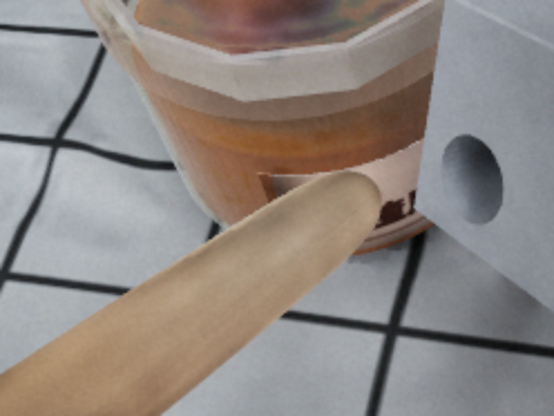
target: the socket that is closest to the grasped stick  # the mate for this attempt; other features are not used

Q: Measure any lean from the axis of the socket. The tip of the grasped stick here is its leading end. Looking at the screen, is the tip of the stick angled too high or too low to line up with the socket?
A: Too high

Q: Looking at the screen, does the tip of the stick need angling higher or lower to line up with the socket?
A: Lower

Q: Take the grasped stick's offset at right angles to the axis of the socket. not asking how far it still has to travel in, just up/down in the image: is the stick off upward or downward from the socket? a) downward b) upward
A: b

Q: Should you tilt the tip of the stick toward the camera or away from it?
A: toward

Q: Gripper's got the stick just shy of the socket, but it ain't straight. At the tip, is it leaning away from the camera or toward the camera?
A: Away

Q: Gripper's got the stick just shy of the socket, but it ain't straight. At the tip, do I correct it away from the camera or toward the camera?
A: Toward

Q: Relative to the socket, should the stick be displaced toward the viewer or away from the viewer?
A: Toward the viewer

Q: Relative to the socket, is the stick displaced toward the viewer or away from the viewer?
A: Away from the viewer
